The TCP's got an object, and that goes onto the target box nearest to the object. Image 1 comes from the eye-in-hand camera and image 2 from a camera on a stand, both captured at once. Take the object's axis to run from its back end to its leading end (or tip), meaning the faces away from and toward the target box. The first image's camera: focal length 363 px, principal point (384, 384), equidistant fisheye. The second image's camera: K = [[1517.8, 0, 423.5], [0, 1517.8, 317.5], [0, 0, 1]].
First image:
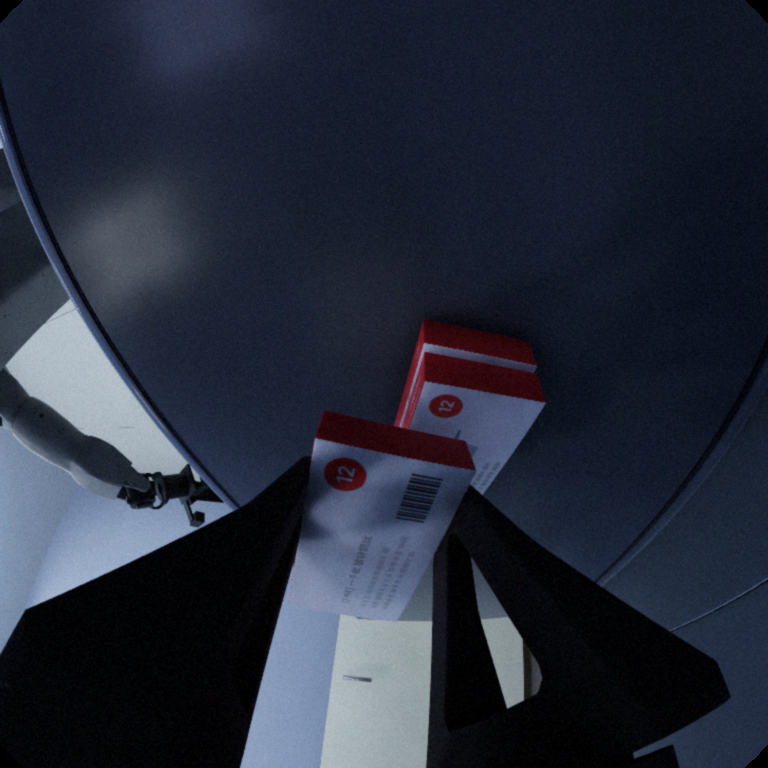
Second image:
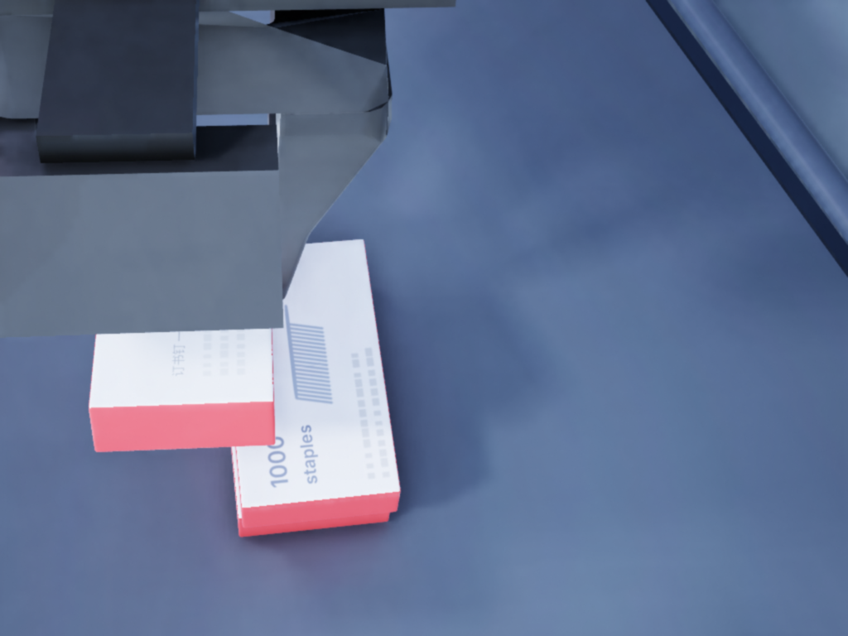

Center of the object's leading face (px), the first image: (366, 522)
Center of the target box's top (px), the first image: (452, 463)
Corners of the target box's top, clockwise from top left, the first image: (423, 380), (548, 403), (469, 512), (382, 502)
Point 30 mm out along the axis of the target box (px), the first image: (455, 547)
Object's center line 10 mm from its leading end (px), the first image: (365, 547)
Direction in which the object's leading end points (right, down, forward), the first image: [0.00, -0.39, 0.92]
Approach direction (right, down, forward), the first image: [0.08, -0.69, 0.72]
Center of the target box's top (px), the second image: (305, 366)
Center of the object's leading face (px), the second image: (189, 337)
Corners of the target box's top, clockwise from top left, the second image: (215, 248), (365, 236), (402, 493), (240, 510)
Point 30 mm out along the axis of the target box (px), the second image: (307, 306)
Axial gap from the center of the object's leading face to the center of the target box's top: 24.2 mm
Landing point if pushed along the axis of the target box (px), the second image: (194, 384)
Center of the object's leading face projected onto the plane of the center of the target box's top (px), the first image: (374, 455)
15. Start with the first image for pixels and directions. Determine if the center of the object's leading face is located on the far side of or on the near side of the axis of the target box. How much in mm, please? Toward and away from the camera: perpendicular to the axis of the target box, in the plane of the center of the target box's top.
Near side, 3.2 mm
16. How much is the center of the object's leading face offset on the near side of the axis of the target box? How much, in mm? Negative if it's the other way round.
3.2
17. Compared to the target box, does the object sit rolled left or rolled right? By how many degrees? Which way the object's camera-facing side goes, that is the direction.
Right, 4 degrees
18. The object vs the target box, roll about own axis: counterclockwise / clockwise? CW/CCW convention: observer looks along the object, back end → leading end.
Clockwise
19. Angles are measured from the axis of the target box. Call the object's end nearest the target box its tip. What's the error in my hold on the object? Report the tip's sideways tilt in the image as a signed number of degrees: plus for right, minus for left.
-5°
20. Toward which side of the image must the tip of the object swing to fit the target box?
Right
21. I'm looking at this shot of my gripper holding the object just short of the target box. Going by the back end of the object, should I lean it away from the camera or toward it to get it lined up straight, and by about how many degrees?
Away from the camera, 20°
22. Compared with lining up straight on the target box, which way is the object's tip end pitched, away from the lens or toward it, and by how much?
Away from the lens, 20°
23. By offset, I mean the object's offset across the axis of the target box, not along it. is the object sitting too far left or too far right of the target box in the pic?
too far left
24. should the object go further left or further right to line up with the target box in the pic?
further right
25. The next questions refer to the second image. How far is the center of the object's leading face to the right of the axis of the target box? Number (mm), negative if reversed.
-25.9
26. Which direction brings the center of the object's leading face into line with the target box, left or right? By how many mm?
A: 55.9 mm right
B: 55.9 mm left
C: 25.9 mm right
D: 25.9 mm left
C
